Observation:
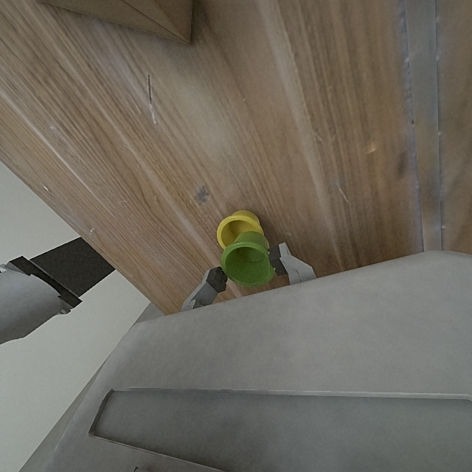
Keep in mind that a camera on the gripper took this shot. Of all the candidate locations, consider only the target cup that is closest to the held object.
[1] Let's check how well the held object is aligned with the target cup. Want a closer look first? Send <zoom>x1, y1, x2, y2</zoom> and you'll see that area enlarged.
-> <zoom>200, 180, 300, 280</zoom>
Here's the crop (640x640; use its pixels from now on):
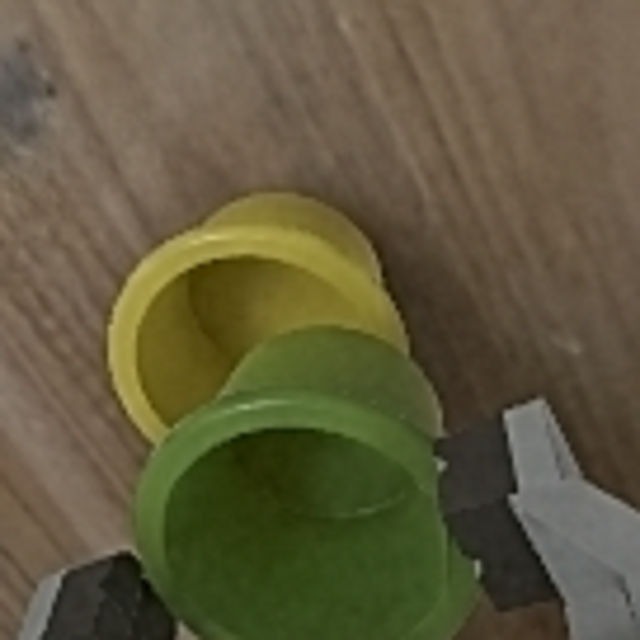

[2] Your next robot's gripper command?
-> Tilt the held object's tail end 3° away from the camera, pivoting on its leading end. Shift the held object 16 mm left and 5 mm towards the camera. Then push it straight in.
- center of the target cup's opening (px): [253, 371]
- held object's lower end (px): [329, 425]
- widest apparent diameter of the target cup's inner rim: 247 px
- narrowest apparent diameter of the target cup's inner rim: 210 px
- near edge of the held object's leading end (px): [356, 328]
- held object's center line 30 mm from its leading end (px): [307, 526]
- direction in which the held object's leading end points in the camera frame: [0.20, -0.44, 0.88]
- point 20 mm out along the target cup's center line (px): [233, 432]
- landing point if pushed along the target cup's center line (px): [331, 413]
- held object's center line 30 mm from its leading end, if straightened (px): [310, 534]
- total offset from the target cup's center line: 16 mm
